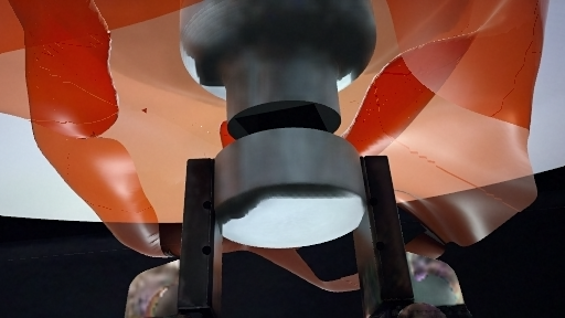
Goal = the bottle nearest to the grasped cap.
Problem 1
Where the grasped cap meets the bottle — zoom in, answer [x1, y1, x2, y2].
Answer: [210, 20, 460, 270]
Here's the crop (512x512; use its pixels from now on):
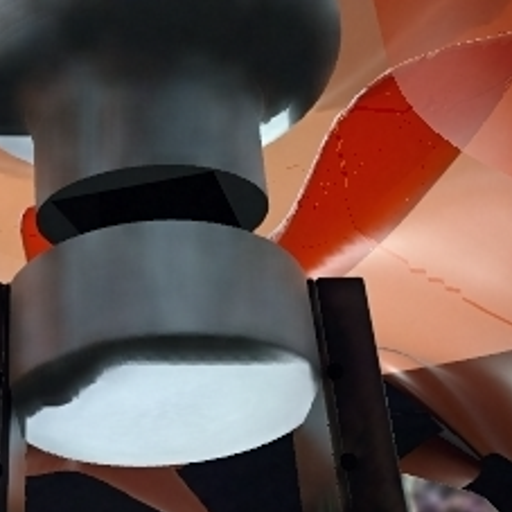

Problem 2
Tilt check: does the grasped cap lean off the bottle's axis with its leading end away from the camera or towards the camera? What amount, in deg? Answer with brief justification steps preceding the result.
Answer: If it were straight, the grasped cap would be seen about 71° from end-on
It's seen about 60° from end-on
Its back end leans 71 - 60 = 11° towards the camera, so its leading end points away from the camera
Final answer: 11 deg away

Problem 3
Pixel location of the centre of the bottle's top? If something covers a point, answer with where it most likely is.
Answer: [152, 219]

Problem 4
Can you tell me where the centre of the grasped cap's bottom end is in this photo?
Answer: [156, 307]

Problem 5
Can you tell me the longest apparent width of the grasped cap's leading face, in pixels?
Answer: 303

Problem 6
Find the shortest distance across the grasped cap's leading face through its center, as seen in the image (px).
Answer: 152

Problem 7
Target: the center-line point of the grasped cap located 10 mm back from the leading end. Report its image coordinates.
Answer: [161, 376]

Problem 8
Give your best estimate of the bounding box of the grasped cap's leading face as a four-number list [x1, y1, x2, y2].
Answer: [4, 220, 306, 373]

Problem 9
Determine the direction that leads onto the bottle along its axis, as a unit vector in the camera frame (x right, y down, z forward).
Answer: [-0.07, -0.93, 0.35]

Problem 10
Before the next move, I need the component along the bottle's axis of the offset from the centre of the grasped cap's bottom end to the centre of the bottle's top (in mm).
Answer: 11.7

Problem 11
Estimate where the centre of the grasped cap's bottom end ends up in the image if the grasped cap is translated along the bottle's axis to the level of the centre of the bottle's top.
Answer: [149, 224]
